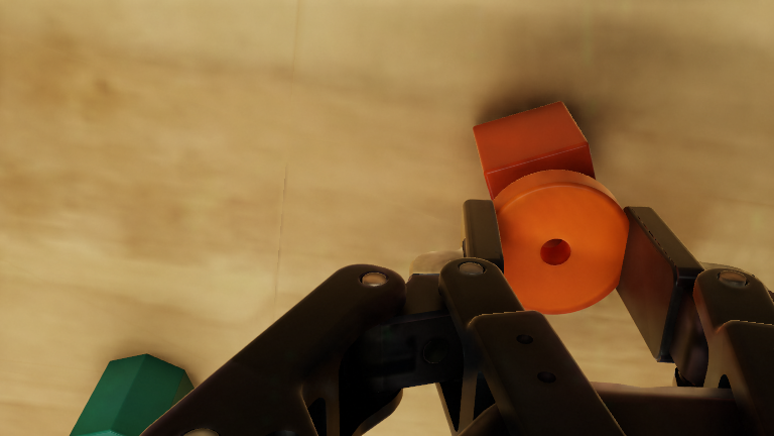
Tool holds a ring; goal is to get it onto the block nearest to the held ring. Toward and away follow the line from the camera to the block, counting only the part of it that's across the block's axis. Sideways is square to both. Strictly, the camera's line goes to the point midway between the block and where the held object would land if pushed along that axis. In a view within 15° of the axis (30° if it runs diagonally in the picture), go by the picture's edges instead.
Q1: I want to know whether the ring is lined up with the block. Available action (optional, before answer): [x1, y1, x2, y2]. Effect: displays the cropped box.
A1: [430, 130, 670, 370]
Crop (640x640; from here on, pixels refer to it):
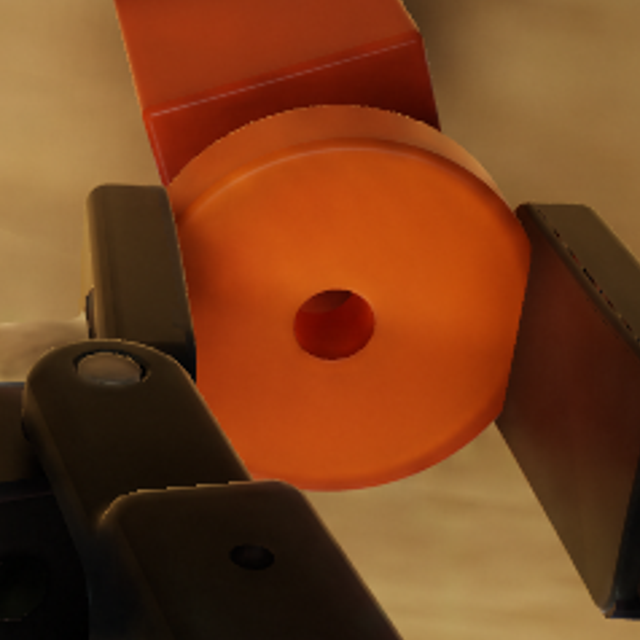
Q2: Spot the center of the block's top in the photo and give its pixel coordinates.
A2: (314, 213)
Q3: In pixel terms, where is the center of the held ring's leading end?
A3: (322, 279)
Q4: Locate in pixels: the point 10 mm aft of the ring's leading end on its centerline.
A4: (339, 326)
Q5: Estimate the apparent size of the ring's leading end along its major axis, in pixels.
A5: 388 px
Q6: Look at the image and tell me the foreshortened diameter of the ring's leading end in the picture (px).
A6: 335 px
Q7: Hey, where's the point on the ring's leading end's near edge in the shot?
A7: (256, 117)
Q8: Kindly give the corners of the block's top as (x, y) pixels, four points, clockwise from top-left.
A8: (139, 115), (425, 31), (480, 305), (216, 375)
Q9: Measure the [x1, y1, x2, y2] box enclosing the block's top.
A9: [139, 31, 480, 375]
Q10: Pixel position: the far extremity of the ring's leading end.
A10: (383, 430)
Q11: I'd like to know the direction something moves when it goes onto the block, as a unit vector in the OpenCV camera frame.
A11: [0.01, -0.50, 0.87]
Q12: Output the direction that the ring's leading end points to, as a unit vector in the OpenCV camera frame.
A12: [0.07, -0.41, 0.91]
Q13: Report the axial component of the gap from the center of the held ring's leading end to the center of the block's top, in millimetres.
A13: 9 mm
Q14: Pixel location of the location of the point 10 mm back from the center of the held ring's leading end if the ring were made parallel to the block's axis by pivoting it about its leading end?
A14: (344, 335)
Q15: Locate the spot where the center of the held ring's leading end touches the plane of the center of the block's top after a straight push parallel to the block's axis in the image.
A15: (303, 232)
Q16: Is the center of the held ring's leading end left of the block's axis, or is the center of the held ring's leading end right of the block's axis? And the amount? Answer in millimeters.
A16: Left, 2 mm
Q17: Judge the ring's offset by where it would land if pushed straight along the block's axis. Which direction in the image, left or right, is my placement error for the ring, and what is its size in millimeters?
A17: Left, 2 mm
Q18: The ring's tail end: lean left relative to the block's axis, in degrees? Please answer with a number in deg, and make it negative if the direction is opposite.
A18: +1
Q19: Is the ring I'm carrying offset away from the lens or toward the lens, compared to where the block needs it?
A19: It's offset away from the lens.
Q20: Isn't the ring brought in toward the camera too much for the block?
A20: No
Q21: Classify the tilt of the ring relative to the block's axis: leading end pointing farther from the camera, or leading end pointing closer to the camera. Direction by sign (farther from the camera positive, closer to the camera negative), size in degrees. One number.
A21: +7
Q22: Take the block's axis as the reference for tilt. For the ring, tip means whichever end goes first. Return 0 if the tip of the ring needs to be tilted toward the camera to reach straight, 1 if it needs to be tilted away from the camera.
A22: 0
